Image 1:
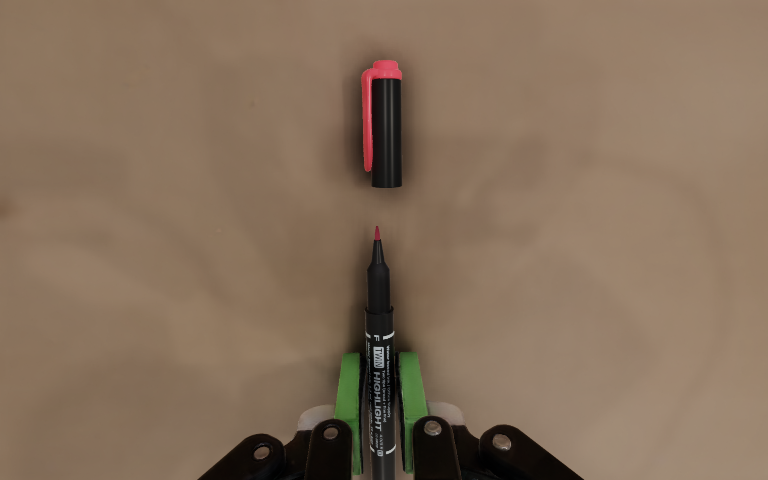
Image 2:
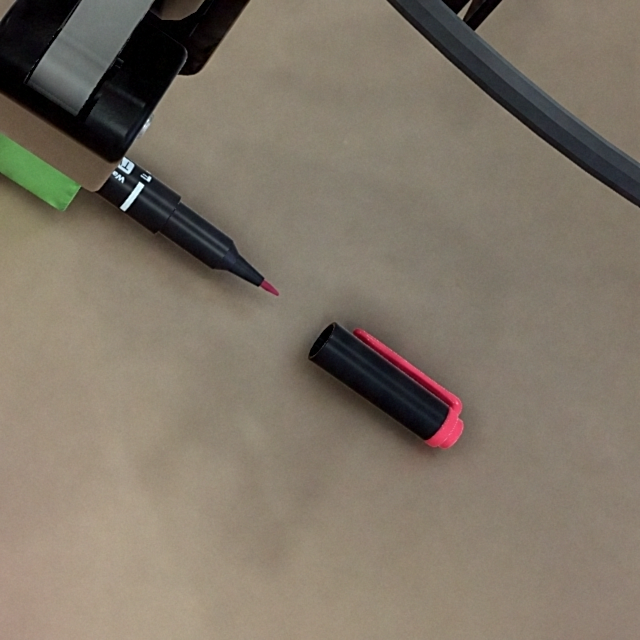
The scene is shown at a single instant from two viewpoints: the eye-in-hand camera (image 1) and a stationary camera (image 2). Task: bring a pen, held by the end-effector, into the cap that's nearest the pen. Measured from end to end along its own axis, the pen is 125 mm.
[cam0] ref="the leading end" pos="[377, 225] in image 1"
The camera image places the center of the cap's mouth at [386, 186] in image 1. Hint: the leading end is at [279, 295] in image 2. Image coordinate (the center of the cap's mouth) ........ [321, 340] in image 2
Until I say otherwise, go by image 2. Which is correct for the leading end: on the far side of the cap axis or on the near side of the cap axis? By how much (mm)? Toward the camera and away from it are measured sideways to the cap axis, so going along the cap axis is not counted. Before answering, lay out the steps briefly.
Image 2: leading end at [279, 295], cap at [321, 340]
Image 1: leading end at [377, 225], cap at [386, 186]
Let g be the gap along the axis, d the offset away from image 2's camera, and s the offset downward in image 2
s ≈ -2.7 mm
In image 2 it looks 14.1 mm out along the axis: 0.98 g + 0.22 d = 14.1
In image 1 it looks -3.6 mm across the axis (right is positive): -0.64 d + 0.77 s = -3.6
Solving: g = 13.9 mm, d = 2.4 mm
Answer: Far side, 2.4 mm
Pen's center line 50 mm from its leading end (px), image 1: [380, 353]
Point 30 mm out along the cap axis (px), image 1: [387, 268]
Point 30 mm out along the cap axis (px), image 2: [217, 265]
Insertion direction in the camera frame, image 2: [0.79, 0.57, 0.21]
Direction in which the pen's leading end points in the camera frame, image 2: [0.79, 0.57, 0.22]
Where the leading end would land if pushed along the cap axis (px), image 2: [326, 329]
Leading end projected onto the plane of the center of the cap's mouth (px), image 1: [376, 186]
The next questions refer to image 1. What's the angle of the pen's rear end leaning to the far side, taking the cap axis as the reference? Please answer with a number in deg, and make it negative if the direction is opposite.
0
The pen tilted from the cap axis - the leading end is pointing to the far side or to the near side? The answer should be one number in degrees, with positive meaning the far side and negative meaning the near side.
0
